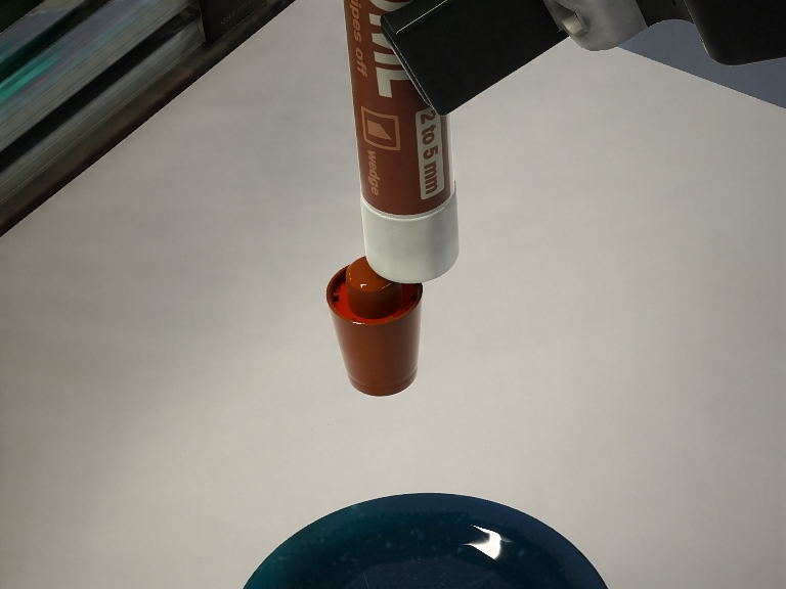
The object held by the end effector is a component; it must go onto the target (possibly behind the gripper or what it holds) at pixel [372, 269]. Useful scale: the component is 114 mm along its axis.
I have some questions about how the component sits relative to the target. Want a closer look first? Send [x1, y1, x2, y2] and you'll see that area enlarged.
[270, 70, 540, 340]
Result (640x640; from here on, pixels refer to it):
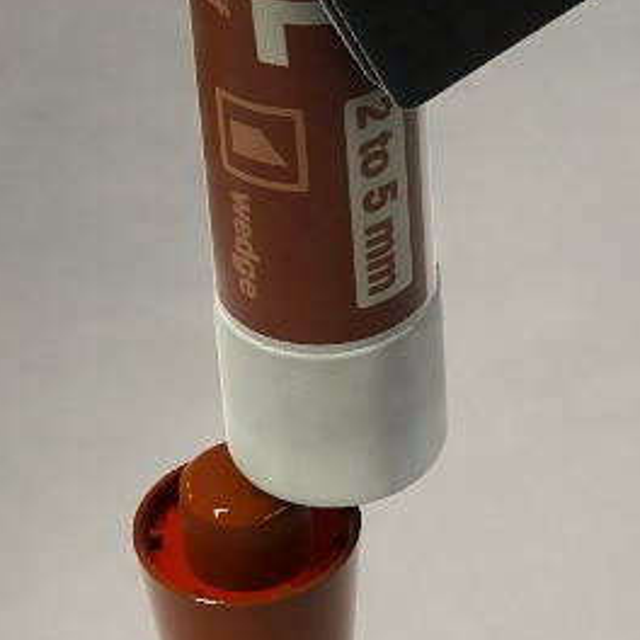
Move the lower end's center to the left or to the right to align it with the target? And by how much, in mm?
8.1 mm left
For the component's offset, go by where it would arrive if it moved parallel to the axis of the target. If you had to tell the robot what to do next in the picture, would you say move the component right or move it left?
I'd say move it left.
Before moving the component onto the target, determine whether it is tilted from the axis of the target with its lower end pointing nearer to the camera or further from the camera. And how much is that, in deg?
0.6 deg further
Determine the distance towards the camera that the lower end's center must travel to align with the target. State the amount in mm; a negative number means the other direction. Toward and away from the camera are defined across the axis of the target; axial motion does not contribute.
2.4
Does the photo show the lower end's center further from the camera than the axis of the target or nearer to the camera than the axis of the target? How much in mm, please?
2.4 mm further
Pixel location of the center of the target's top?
[241, 475]
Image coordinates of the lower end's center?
[337, 432]
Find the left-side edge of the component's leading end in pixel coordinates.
[226, 442]
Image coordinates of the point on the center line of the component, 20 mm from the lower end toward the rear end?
[323, 246]
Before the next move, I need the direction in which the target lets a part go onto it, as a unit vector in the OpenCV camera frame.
[0.07, 0.72, 0.69]
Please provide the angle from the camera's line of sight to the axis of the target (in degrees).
47.4
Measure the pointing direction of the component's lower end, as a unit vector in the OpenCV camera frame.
[0.06, 0.72, 0.70]
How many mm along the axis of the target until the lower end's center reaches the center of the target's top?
1.4 mm
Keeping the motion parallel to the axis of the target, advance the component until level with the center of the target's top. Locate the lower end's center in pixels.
[338, 445]
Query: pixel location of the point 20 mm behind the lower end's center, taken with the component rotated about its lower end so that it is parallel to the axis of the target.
[320, 244]
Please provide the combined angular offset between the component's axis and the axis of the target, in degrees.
0.9
